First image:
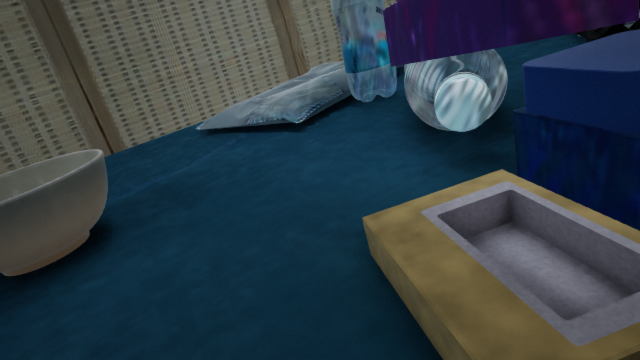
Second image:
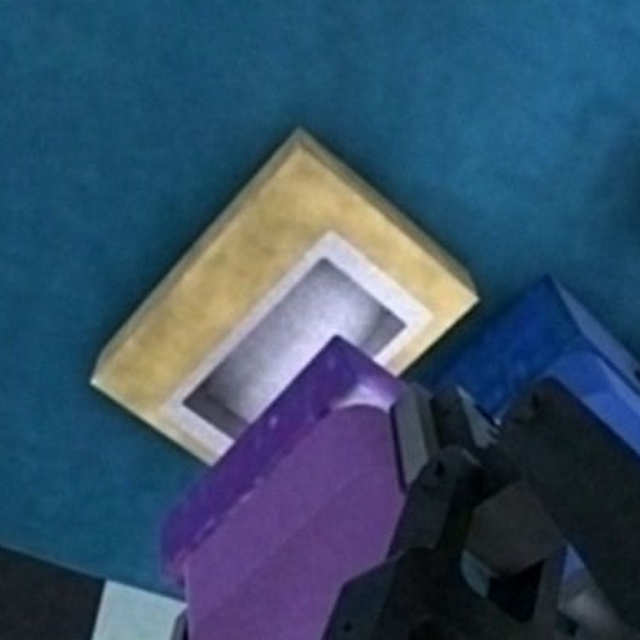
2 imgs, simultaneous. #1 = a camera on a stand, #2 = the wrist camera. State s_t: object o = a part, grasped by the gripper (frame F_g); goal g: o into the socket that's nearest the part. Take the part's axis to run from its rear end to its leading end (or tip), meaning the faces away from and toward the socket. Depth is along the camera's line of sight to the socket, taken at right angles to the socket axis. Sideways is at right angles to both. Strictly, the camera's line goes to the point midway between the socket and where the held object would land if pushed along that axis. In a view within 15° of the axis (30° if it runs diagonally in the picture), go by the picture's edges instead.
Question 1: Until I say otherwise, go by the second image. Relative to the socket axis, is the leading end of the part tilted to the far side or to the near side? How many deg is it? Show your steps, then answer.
Leading end at [295, 467]
30 mm back along its center line: [315, 555]
If it were straight, that would be at [294, 559]
The difference has a component of 2.4 px to the near side
At about 3.67 px/mm, that's 2.4 / 3.67 = 0.7 mm
Its rear end leans asin(0.7 / 30) = 1° that way, so its leading end points to the far side
=> 1° to the far side
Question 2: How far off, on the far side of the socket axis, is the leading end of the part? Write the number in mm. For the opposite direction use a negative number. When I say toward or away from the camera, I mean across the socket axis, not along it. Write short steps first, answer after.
The second image: leading end at [295, 467], socket at [291, 365]
The first image: leading end at [484, 49], socket at [531, 238]
Let g be the gap along the axis, d the offset away from the second image's camera, and s the offset to the right in the second image
s ≈ 1.1 mm
In the second image it looks 23.0 mm out along the axis: 0.51 g + 0.86 d = 23.0
In the first image it looks 51.4 mm out along the axis: 0.83 g - 0.12 d + 0.54 s = 51.4
Solving: g = 59.9 mm, d = -8.8 mm
=> -8.8
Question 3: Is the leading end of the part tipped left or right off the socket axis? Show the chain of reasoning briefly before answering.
Leading end at [295, 467]
30 mm back along its center line: [315, 555]
If it were straight, that would be at [294, 559]
The difference has a component of 21.4 px right
At about 5.05 px/mm, that's 21.4 / 5.05 = 4.2 mm
Its rear end leans asin(4.2 / 30) = 8° that way, so its leading end points left
=> left
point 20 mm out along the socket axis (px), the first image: [527, 181]
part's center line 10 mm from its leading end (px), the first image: [481, 10]
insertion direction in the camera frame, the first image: [0.25, 0.90, 0.36]
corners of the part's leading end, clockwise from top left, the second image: [335, 332], [437, 407], [260, 580], [157, 524]
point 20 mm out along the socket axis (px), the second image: [291, 403]
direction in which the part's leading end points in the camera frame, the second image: [-0.08, -0.48, 0.87]
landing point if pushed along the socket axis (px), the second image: [295, 338]
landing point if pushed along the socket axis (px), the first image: [502, 233]
